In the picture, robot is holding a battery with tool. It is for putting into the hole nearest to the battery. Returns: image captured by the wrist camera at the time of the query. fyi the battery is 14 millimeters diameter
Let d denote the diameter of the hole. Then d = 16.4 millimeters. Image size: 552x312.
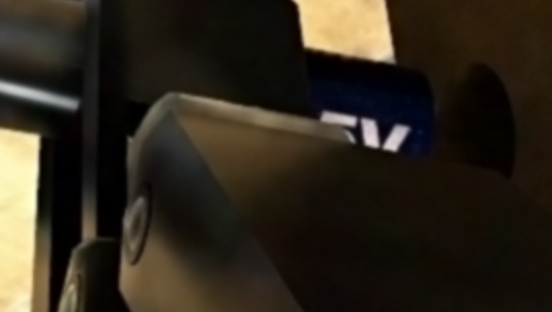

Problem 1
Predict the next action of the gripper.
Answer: Swing the battery's back end 8° down in the image and 6° towards the camera, pivoting on its leading end. Move the battery 5.3 mm towards the camera. Then slide it straight in.
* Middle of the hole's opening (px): (474, 139)
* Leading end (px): (409, 133)
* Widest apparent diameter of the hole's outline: 156 px
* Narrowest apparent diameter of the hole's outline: 79 px
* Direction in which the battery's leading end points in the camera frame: [0.94, 0.22, 0.27]
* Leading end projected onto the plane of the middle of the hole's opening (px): (448, 133)
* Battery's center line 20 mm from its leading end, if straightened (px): (241, 129)
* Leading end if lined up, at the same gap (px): (434, 138)
